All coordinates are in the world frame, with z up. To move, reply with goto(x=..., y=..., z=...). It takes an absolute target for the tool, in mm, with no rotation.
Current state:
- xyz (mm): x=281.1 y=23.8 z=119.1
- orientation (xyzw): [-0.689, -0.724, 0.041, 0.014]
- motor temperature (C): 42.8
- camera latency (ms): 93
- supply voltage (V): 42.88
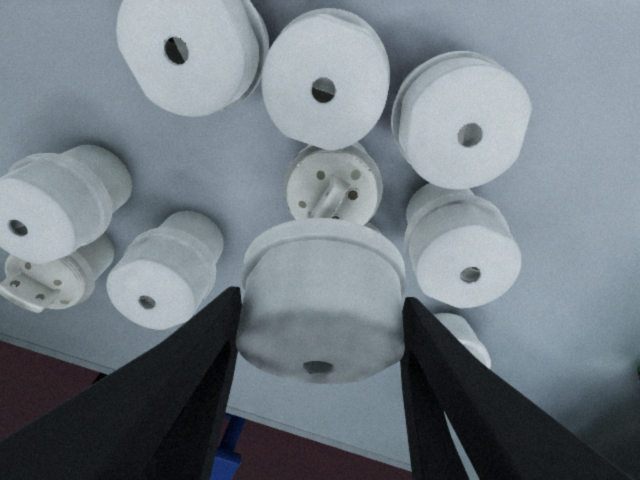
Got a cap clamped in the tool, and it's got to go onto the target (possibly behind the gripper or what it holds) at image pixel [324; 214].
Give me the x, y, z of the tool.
x=281.1 y=23.8 z=119.1
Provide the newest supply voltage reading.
42.88 V
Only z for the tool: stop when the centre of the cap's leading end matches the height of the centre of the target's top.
goto(x=281.1, y=23.8, z=73.8)
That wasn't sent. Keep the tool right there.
goto(x=281.1, y=23.8, z=119.1)
